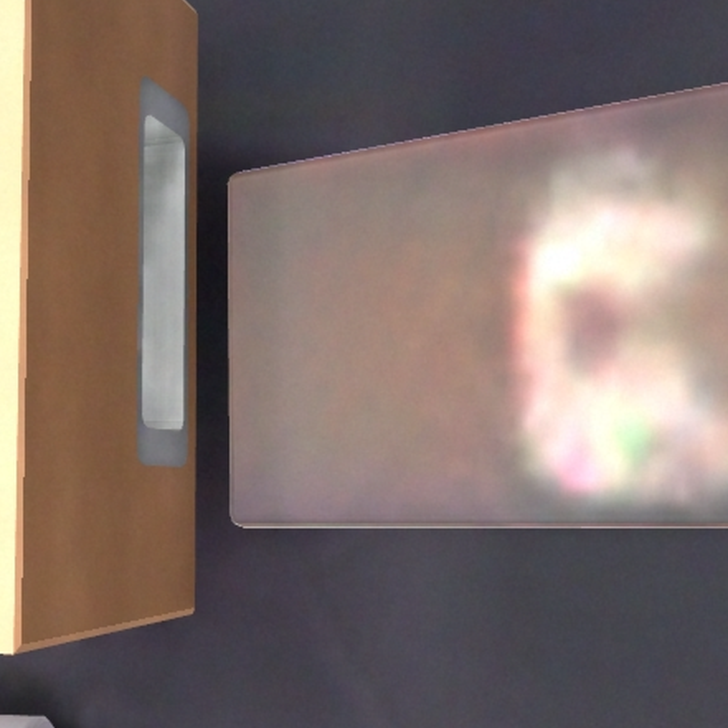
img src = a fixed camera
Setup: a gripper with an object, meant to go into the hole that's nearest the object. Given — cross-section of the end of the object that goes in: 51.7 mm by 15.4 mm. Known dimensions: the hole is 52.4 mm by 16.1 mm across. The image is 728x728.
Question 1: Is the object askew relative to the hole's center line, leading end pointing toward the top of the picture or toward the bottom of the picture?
down
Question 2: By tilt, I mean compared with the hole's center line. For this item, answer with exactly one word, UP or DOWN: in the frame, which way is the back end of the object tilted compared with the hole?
UP
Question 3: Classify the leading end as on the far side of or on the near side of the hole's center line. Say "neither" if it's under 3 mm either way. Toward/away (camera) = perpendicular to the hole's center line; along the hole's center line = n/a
near side
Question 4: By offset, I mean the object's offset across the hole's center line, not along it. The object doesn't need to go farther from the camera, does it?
Yes, it does.
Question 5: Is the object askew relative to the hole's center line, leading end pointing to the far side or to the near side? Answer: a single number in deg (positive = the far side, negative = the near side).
10.2
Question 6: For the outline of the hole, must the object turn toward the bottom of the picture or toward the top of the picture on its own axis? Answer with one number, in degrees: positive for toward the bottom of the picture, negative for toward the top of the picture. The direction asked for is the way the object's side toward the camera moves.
0.1
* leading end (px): (250, 352)
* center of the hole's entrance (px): (164, 276)
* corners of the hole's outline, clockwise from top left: (144, 110), (184, 139), (183, 432), (142, 426)
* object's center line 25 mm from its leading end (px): (404, 339)
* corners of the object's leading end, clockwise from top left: (222, 172), (274, 195), (275, 523), (222, 525)
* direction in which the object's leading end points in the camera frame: [-0.86, 0.05, 0.51]
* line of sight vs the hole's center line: 65.1°
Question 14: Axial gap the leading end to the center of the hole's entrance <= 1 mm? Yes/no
no
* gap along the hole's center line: 22.1 mm
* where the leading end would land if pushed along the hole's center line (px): (117, 358)
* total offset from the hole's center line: 23.2 mm
